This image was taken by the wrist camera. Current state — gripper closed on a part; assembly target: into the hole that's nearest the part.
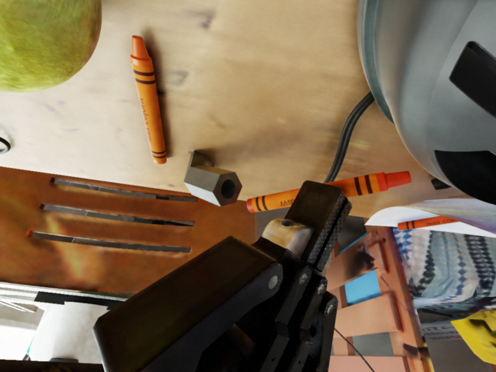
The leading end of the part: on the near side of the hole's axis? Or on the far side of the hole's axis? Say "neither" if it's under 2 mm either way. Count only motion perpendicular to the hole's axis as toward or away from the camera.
far side
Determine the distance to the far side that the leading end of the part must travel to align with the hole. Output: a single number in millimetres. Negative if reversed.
-18
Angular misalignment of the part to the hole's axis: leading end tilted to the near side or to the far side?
near side
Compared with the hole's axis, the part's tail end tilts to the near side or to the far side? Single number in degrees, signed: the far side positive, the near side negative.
6
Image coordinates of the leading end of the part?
(249, 205)
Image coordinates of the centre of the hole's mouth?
(228, 189)
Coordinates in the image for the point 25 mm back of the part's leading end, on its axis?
(284, 199)
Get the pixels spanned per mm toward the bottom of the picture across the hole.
1.7
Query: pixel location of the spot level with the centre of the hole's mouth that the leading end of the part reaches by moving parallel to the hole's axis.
(245, 204)
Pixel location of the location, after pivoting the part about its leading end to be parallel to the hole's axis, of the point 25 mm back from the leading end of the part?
(279, 216)
